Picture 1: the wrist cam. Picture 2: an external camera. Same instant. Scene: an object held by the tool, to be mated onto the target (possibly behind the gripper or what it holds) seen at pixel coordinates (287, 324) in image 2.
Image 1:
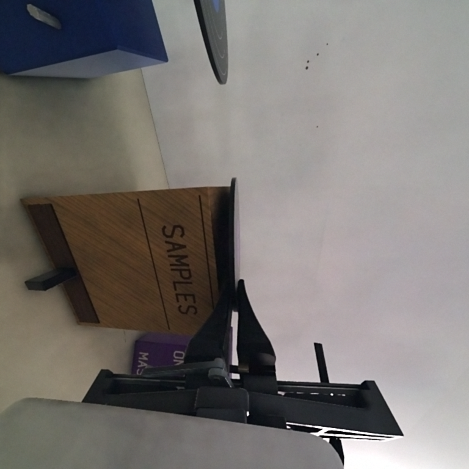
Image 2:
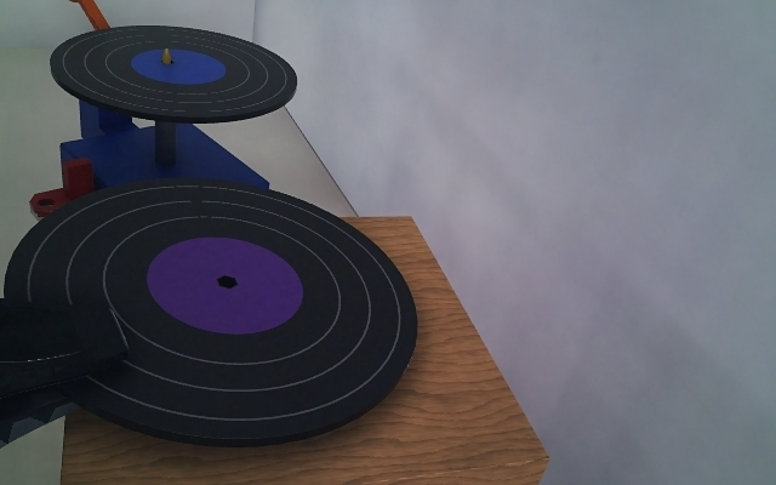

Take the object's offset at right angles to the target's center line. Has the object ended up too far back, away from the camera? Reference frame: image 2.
Yes

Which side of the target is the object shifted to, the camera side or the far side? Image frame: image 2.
The far side, 5.8 mm.

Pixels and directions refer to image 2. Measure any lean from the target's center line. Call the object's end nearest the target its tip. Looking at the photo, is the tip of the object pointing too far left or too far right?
It's pointing too far left.

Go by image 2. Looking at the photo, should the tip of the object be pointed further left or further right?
It should be pointed further right.
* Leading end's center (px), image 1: (235, 243)
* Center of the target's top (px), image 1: (230, 244)
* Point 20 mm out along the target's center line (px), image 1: (245, 244)
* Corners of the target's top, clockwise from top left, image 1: (207, 185), (235, 186), (239, 266), (223, 339)
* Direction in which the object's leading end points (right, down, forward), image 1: [-1.00, 0.01, 0.06]
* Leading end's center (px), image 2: (225, 290)
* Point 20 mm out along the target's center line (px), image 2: (292, 283)
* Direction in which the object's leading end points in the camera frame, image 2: [-0.26, 0.81, 0.53]
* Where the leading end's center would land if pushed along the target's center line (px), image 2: (224, 309)
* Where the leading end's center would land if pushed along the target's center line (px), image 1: (227, 243)
